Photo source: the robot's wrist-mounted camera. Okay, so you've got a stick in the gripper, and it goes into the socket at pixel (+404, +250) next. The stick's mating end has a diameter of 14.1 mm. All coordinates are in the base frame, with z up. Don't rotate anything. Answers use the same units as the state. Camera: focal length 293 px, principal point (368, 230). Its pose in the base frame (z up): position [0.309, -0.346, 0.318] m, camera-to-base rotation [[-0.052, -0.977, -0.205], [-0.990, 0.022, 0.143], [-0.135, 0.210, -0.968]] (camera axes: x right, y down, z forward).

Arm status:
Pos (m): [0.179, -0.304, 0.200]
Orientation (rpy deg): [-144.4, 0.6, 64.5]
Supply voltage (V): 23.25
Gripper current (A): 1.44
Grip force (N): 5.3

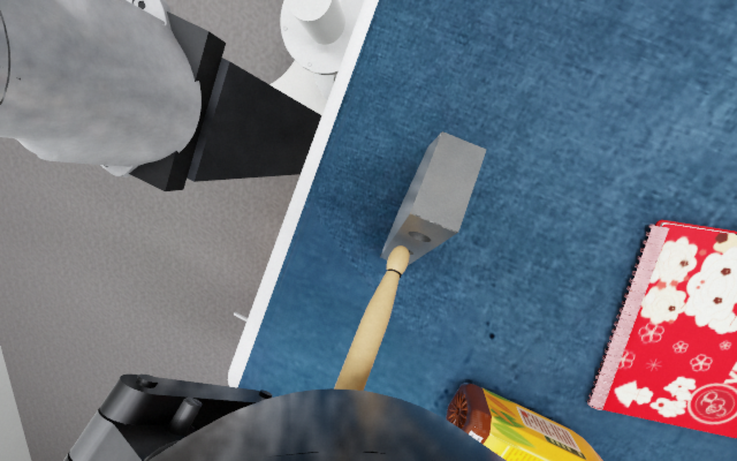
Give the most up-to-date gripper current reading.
1.44 A
